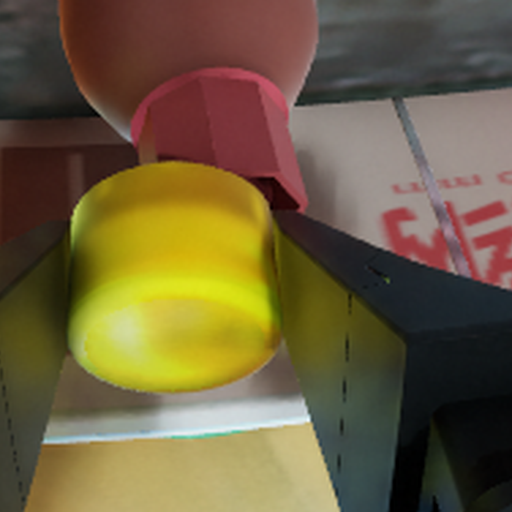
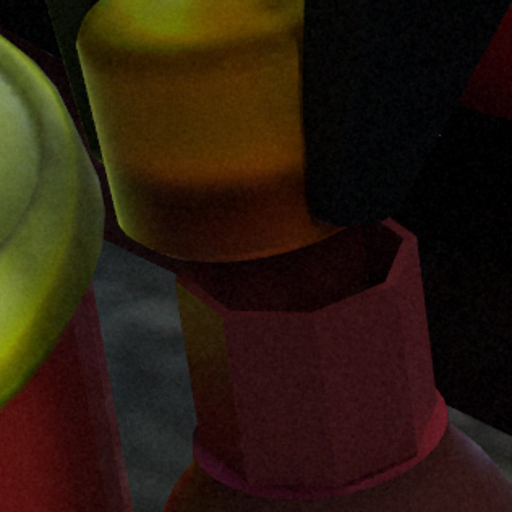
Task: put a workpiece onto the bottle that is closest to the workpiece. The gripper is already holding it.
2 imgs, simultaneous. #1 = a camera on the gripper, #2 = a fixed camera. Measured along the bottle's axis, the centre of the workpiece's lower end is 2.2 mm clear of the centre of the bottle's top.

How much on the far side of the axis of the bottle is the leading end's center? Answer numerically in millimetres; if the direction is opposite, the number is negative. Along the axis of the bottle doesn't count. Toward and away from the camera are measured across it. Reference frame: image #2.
10.8

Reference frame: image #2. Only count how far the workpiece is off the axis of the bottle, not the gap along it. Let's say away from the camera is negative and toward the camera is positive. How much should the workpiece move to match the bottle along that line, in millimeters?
+10.8 mm

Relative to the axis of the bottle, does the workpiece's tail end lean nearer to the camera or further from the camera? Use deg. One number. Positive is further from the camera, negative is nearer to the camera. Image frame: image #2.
4

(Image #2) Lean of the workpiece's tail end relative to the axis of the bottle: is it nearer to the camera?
No

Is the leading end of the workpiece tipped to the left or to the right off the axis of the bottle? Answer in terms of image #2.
Right

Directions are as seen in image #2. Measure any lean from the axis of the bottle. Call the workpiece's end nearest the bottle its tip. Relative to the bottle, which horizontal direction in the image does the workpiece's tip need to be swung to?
Left

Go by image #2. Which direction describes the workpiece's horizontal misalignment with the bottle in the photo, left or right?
Left

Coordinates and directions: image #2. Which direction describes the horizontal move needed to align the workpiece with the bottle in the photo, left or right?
Right
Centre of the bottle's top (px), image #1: (228, 220)
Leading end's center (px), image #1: (172, 219)
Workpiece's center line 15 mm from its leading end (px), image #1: (173, 289)
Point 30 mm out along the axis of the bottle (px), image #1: (255, 361)
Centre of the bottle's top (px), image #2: (295, 258)
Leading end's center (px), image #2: (260, 201)
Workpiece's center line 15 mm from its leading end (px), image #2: (235, 88)
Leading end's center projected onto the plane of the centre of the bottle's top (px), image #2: (262, 217)
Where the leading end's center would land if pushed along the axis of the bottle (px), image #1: (170, 209)

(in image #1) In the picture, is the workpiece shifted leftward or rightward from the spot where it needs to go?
It's shifted leftward.

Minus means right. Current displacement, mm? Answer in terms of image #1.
9.7 mm

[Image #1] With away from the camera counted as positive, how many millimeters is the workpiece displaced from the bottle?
-5.7 mm
